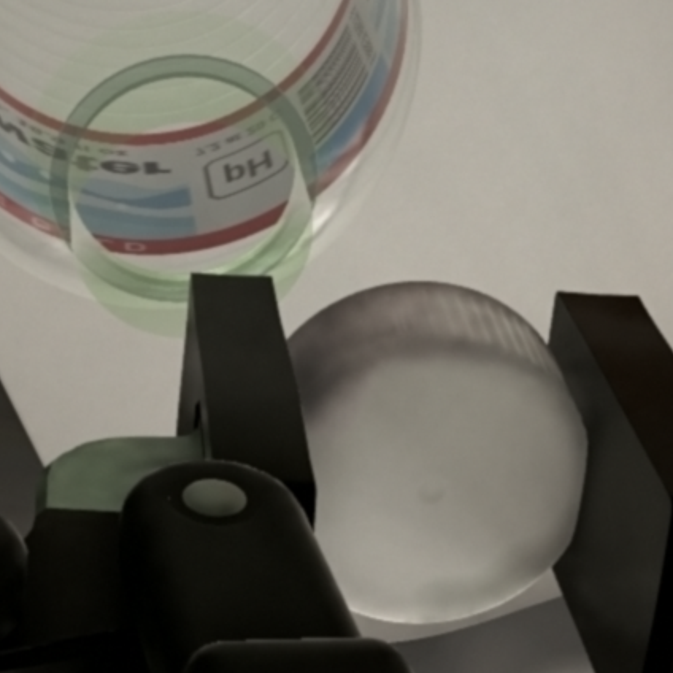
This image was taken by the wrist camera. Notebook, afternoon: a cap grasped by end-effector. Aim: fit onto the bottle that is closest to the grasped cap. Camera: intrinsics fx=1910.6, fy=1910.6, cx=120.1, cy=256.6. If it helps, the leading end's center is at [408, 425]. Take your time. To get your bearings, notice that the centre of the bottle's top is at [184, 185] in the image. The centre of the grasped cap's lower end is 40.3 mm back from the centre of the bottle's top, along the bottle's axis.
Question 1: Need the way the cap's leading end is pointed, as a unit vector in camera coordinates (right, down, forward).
[-0.01, -0.39, 0.92]

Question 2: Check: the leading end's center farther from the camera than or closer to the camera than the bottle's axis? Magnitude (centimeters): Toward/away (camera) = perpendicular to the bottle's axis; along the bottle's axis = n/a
0.78 cm farther

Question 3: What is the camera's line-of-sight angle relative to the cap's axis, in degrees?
30

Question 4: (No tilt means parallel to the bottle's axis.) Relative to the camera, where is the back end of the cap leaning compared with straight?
Toward the camera

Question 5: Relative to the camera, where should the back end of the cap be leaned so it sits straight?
Away from the camera

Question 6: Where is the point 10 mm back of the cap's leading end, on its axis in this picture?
[427, 483]

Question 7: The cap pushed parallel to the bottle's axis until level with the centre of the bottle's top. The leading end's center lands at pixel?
[342, 216]

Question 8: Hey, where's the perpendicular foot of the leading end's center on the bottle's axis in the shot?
[216, 390]
